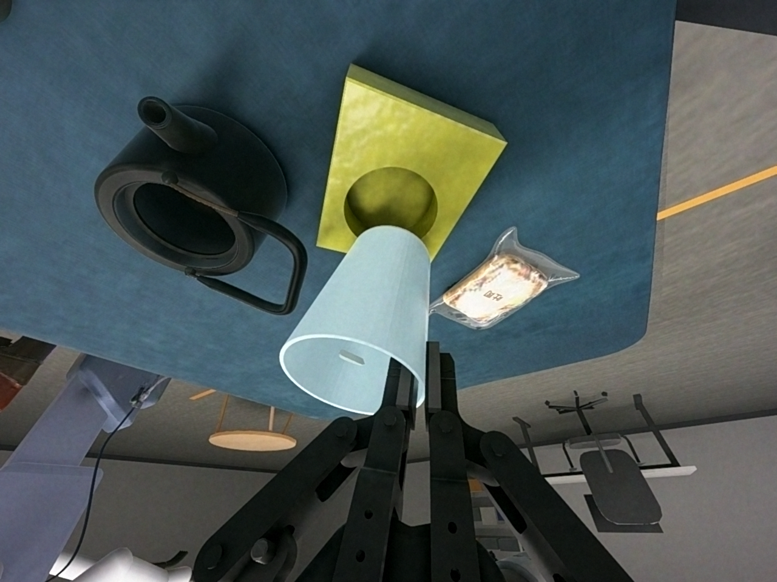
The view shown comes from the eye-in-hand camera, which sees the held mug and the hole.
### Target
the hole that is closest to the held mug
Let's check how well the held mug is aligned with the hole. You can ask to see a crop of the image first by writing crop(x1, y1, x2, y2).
crop(200, 50, 590, 440)
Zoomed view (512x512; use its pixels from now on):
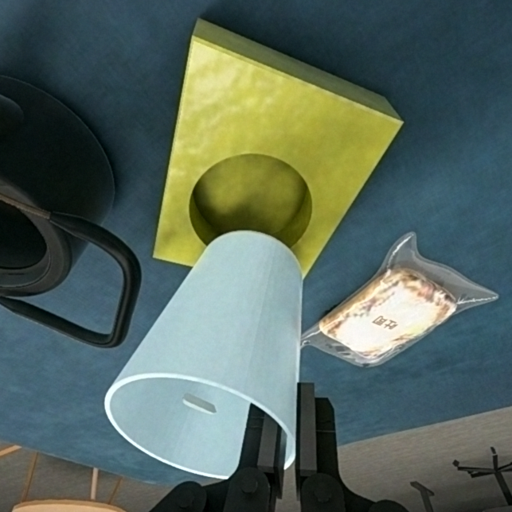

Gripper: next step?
Tilt the held mug's tail end 13° right and 7° away from the camera, pivoting on its leading end. Move the held mug 1.6 mm right and 35.6 mm toward the camera. Then slide it straight in.

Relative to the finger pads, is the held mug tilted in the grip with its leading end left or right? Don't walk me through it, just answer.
Right

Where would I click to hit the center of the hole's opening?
[250, 214]

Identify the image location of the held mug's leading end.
[250, 276]

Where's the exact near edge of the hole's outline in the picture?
[248, 153]

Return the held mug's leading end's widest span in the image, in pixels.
104

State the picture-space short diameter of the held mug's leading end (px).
83

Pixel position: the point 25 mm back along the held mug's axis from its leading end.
[241, 303]

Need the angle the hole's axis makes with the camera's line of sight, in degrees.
34

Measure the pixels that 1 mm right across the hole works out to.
1.8

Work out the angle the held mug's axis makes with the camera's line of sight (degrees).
38

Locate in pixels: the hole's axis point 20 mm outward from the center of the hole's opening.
[251, 237]

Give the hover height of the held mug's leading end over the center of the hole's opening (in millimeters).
11.4

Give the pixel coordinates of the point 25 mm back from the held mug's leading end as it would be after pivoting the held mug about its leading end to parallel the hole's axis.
[251, 307]

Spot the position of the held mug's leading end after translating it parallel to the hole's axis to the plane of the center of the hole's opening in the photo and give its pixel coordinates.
[250, 264]

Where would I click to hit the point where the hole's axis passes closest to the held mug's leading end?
[251, 227]
